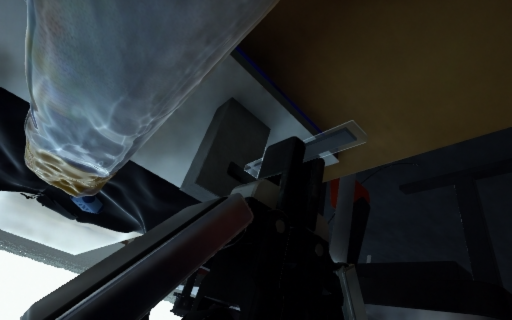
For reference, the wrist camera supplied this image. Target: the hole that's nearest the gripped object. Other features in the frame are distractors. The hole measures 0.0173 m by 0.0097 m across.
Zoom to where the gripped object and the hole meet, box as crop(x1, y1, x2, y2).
crop(200, 130, 300, 230)
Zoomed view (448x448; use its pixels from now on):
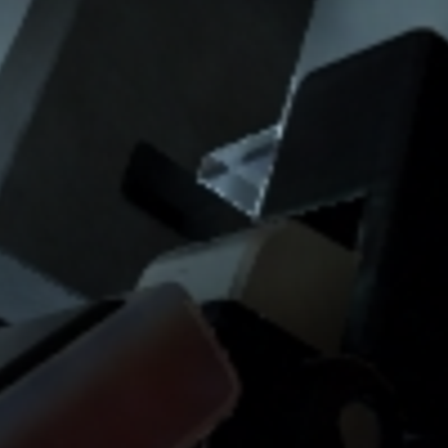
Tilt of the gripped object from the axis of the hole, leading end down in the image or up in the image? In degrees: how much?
0°
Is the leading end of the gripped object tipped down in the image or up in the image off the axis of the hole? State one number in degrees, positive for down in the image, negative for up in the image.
0
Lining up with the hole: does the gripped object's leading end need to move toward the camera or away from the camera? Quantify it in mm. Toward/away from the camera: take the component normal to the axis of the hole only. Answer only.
2 mm away
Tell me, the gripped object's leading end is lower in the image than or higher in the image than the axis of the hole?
Lower
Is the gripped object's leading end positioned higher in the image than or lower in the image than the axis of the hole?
Lower
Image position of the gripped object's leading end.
[230, 189]
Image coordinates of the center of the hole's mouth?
[174, 196]
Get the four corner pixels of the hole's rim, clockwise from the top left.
[138, 136], [227, 198], [210, 255], [117, 193]
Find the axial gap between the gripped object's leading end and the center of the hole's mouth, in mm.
14
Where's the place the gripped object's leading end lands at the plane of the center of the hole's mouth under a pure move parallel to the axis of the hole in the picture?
[167, 213]
